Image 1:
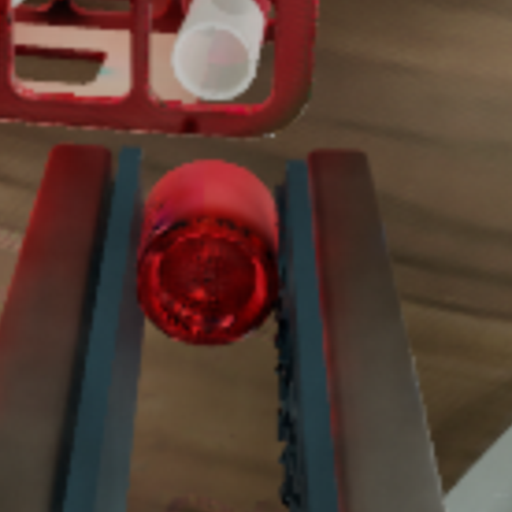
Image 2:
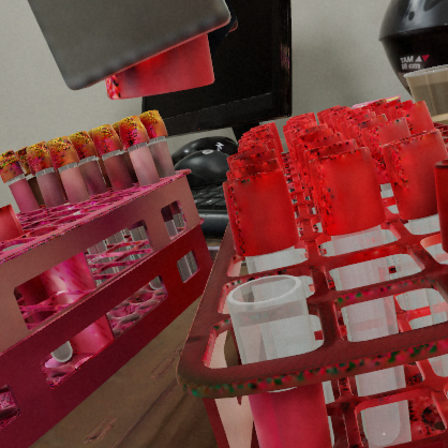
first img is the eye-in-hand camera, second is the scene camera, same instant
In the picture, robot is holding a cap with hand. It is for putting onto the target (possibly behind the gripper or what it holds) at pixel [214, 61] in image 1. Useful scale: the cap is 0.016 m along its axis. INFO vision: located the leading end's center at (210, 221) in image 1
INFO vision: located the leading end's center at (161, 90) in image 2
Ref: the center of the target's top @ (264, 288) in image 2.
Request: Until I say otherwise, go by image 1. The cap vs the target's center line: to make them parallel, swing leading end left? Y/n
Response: No

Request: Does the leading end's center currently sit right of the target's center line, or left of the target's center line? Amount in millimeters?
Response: 4.3 mm right

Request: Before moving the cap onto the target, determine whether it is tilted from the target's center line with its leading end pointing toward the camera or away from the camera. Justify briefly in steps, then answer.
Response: If it were straight, the cap would be seen about 30° from end-on
It's seen about 23° from end-on
Its rear end leans 30 - 23 = 7° toward the camera, so its leading end points away from the camera
=> Away

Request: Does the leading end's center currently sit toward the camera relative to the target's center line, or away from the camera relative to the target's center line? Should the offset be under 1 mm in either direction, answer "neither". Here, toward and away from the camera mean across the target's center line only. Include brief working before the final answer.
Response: Image 1: leading end at (210, 221), target at (214, 61)
Image 2: leading end at (161, 90), target at (264, 288)
Let g be the gap along the axis, d the offset away from image 1's camera, and s the offset to the right in image 1
s ≈ 4.3 mm
In image 1 it looks 16.8 mm out along the axis: 0.37 g + 0.93 d - 0.04 s = 16.8
In image 2 it looks 28.3 mm out along the axis: 0.94 g + 0.1 d - 0.32 s = 28.3
Solving: g = 30.9 mm, d = 5.9 mm
=> Away
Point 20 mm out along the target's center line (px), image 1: (195, 123)
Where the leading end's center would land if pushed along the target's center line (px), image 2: (216, 305)
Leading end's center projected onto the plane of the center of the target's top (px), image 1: (235, 110)

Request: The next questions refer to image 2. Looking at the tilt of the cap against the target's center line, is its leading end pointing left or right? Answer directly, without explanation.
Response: Left
